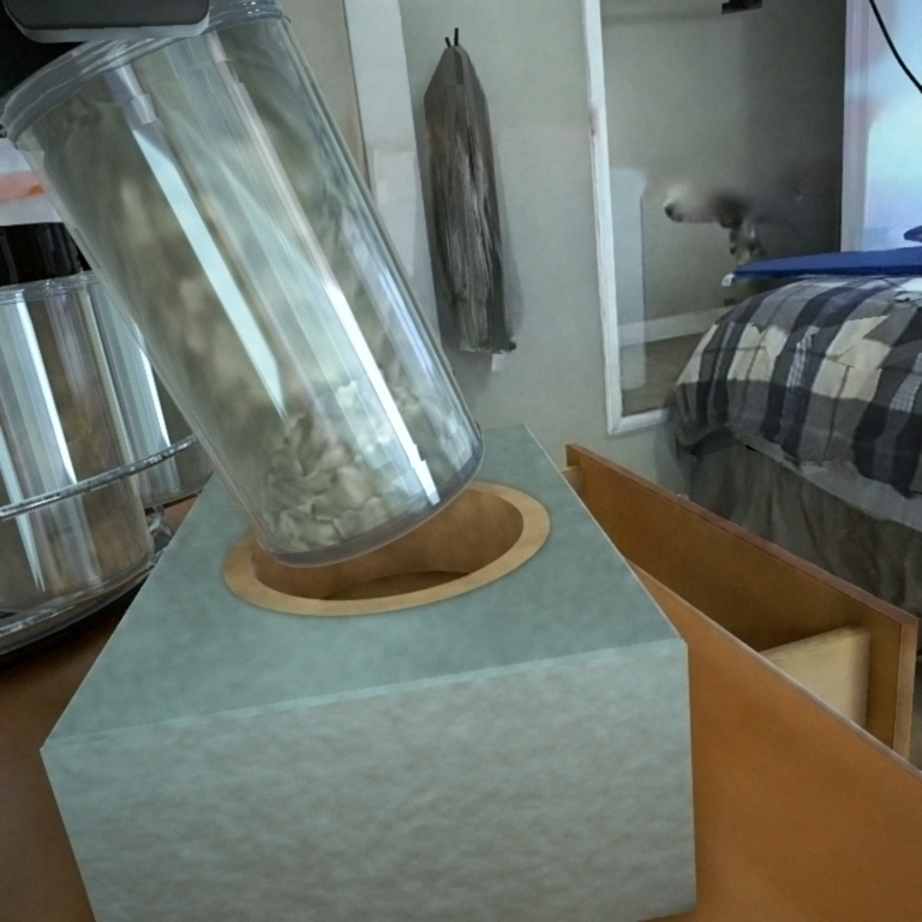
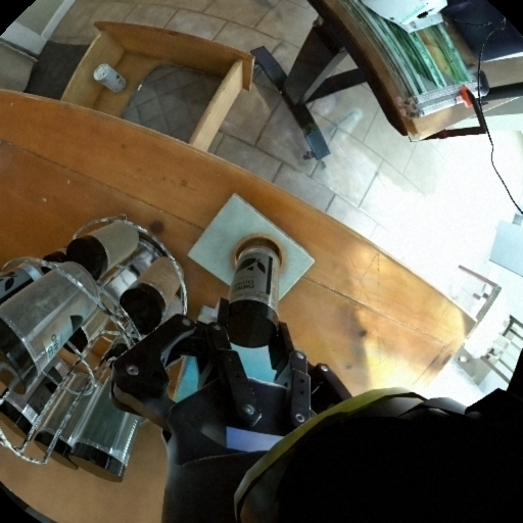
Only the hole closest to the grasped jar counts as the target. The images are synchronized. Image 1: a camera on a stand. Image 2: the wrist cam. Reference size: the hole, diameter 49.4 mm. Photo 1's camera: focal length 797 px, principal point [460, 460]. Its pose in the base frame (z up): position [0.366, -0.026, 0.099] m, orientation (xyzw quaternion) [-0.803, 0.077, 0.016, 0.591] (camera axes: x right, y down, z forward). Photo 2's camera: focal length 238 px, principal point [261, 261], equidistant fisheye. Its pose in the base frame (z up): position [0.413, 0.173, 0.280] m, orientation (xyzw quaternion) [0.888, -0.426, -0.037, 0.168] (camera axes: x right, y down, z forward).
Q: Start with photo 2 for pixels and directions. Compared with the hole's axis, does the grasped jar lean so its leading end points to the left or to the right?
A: Right
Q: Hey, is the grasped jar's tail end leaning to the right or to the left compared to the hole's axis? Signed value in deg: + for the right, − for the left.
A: -12
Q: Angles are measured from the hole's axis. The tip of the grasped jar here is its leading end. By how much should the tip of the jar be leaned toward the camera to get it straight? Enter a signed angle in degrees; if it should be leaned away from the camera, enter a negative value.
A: -14°
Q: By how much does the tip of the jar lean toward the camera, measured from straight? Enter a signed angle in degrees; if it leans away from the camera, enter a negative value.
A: 14°
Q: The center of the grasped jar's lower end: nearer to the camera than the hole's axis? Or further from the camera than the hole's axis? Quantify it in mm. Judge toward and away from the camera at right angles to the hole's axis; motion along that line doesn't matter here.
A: 0.4 mm further
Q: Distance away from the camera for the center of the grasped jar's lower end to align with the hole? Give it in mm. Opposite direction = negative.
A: -0.4
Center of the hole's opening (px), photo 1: [388, 534]
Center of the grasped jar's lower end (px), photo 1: [379, 499]
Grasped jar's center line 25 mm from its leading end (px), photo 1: [313, 376]
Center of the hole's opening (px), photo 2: [258, 259]
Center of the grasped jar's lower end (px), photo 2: [258, 262]
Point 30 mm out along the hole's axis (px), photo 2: [260, 270]
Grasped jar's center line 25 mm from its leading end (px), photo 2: [256, 277]
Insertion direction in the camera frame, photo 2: [-0.08, -0.33, 0.94]
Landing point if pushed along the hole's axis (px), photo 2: [258, 260]
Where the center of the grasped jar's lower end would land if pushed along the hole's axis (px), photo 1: [385, 535]
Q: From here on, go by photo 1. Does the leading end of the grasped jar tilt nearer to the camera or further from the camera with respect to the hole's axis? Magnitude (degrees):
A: 2 degrees further
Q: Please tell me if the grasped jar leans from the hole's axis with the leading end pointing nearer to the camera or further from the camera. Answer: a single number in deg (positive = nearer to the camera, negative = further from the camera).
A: -2
